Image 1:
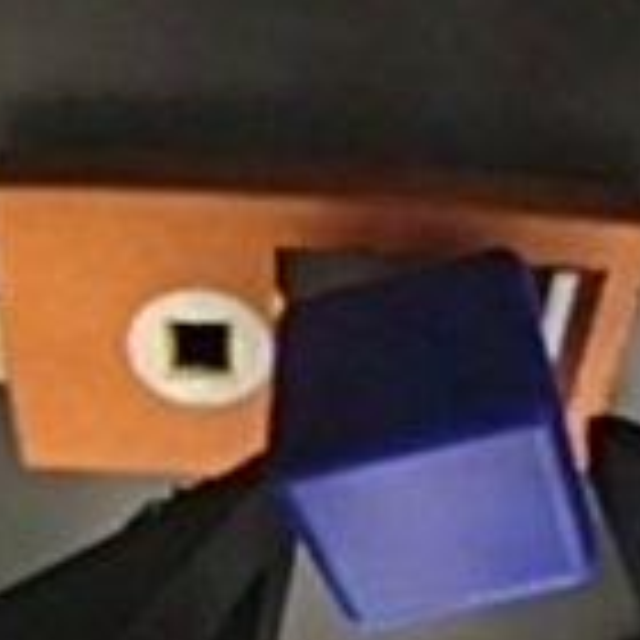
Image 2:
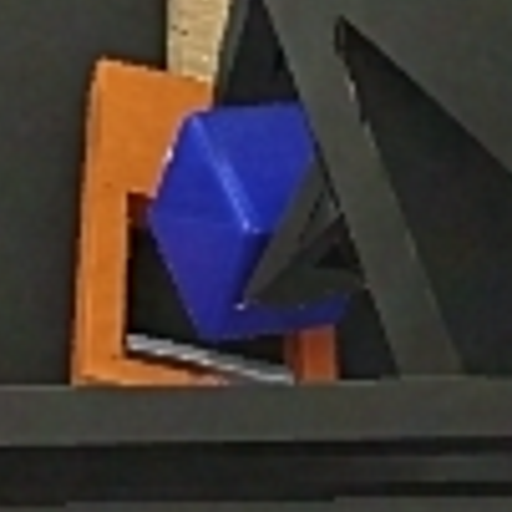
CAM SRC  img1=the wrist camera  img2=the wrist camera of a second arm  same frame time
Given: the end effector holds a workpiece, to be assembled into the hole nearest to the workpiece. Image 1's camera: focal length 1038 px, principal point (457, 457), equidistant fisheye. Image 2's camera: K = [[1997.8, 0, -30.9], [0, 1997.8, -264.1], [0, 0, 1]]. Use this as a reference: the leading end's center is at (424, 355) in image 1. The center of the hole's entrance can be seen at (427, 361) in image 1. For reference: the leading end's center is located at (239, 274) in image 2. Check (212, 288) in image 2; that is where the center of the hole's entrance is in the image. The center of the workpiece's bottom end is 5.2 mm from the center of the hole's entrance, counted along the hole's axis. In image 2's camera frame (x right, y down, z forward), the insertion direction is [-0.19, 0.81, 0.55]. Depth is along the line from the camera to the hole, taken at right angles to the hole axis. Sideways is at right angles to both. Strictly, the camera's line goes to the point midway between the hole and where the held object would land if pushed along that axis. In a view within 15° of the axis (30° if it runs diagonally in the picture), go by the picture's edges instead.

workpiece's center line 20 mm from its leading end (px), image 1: (432, 435)
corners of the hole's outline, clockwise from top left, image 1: (274, 245), (607, 269), (553, 458), (267, 446)
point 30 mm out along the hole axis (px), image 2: (243, 206)
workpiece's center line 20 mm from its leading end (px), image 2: (262, 219)
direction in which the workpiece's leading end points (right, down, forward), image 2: [-0.21, 0.81, 0.55]
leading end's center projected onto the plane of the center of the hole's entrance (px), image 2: (233, 287)
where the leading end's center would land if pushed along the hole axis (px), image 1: (422, 336)
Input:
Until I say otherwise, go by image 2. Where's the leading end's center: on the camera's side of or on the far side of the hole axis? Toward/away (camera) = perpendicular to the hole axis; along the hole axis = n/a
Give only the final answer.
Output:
far side
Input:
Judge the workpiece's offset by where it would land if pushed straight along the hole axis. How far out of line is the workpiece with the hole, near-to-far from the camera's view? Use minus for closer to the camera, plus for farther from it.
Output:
+3 mm
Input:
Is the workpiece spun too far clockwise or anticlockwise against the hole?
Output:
anticlockwise
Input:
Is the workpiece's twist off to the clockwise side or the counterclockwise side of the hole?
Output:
counterclockwise
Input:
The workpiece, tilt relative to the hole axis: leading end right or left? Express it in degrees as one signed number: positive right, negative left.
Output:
-1
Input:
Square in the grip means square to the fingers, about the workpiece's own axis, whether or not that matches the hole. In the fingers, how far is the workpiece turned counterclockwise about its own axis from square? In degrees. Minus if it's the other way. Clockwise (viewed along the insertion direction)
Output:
11
